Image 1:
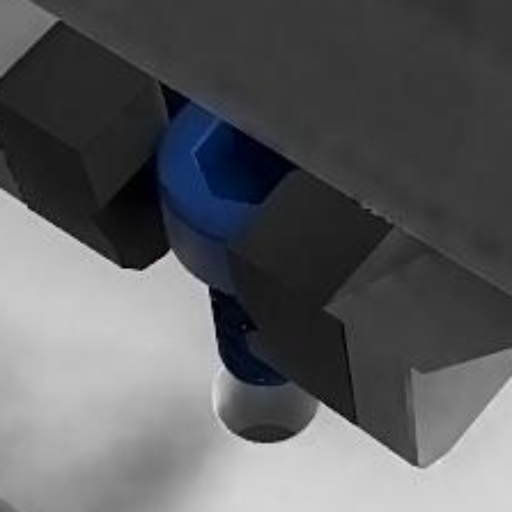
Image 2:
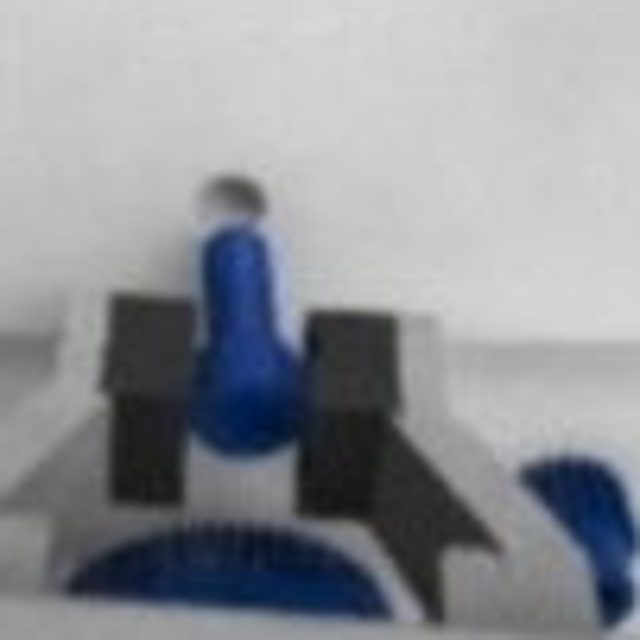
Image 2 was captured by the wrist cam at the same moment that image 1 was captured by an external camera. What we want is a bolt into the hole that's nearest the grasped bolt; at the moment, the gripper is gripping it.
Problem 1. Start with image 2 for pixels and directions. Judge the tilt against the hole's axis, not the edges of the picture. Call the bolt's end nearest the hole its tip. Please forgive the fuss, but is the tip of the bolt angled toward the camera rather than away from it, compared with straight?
Yes
